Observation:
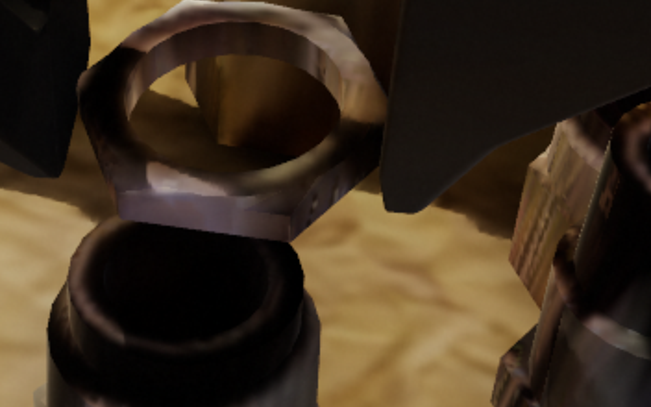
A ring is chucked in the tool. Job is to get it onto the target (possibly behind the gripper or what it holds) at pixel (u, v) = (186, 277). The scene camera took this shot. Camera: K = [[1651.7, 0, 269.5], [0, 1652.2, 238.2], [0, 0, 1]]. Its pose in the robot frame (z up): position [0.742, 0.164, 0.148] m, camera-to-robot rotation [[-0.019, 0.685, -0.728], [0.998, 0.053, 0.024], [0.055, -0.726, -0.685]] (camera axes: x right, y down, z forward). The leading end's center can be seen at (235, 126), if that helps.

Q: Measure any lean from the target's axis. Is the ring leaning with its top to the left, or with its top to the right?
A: Top to the left

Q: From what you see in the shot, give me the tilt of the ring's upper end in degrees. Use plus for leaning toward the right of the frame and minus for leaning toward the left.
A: -3.8°

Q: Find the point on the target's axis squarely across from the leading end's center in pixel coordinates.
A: (189, 187)

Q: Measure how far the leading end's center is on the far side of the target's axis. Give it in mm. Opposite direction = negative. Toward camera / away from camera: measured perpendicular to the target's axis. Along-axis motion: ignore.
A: 8

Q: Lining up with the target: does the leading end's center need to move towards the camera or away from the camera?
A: Towards

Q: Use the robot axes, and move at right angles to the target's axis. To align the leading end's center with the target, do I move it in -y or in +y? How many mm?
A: 4 mm -y

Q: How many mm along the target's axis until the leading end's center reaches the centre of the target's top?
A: 11 mm

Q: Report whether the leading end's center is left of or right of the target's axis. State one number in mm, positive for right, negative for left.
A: 4

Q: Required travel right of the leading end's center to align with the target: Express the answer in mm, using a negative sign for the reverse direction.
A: -4

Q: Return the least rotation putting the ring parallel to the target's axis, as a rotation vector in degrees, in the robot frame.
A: [-4, -5, 0]

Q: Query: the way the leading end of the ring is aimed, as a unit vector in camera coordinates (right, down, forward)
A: [0.01, 0.67, 0.74]

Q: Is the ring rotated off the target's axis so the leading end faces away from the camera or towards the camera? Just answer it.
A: Away

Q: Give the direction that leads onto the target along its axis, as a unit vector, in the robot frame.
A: [0.00, 0.00, -1.00]

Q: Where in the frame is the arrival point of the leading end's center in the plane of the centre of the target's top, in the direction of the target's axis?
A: (231, 216)

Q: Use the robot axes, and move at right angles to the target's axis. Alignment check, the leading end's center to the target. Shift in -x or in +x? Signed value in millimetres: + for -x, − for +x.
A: -8

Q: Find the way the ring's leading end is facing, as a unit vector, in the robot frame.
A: [-0.08, 0.07, -0.99]
